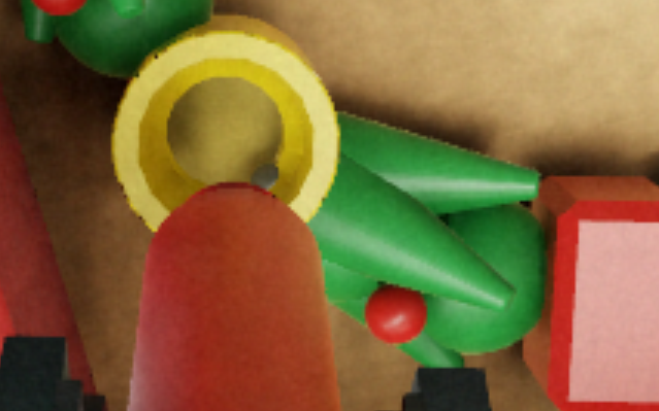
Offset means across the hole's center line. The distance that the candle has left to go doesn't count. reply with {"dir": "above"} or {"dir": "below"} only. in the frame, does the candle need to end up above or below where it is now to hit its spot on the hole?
{"dir": "above"}
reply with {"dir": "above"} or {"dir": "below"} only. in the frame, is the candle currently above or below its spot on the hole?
{"dir": "below"}
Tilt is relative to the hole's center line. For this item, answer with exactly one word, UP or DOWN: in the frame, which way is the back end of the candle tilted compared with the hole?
DOWN
